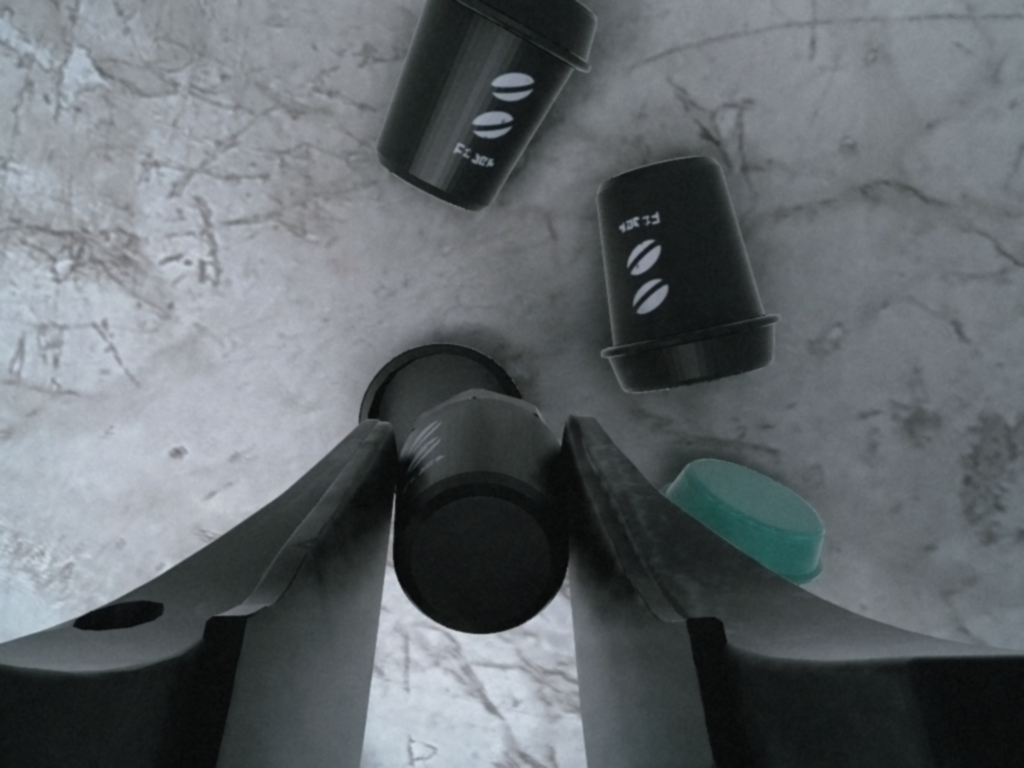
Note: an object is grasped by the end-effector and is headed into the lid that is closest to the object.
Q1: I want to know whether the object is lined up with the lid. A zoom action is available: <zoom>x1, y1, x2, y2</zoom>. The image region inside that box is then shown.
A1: <zoom>250, 280, 710, 740</zoom>
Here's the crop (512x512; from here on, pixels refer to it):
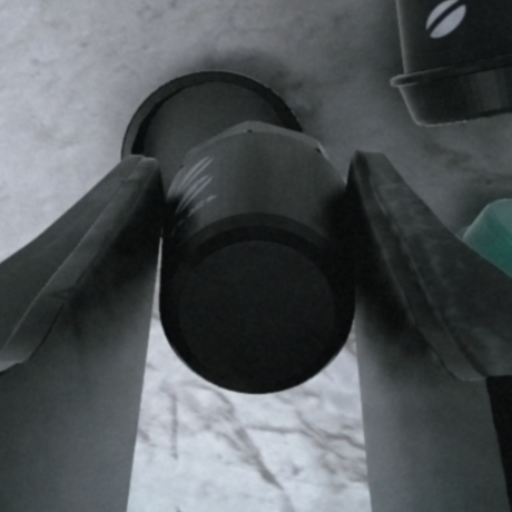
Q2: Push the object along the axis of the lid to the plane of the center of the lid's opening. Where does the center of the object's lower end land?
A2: (260, 170)
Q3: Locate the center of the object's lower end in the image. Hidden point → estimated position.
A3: (259, 206)
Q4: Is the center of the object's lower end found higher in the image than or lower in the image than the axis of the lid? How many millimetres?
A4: lower, 1.2 mm
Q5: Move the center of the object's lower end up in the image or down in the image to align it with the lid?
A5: up
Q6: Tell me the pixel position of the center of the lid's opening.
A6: (214, 164)
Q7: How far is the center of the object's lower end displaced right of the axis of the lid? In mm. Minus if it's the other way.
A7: +8.8
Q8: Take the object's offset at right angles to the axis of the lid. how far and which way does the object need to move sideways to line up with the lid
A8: 8.8 mm left
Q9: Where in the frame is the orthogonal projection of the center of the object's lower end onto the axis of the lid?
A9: (206, 200)
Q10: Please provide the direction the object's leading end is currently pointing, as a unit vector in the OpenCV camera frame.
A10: [-0.03, -0.24, 0.97]
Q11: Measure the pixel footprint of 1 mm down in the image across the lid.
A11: 5.0
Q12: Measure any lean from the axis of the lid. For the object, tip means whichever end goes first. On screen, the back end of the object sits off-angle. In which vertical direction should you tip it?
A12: Up
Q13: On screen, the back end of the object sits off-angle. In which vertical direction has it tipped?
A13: Down
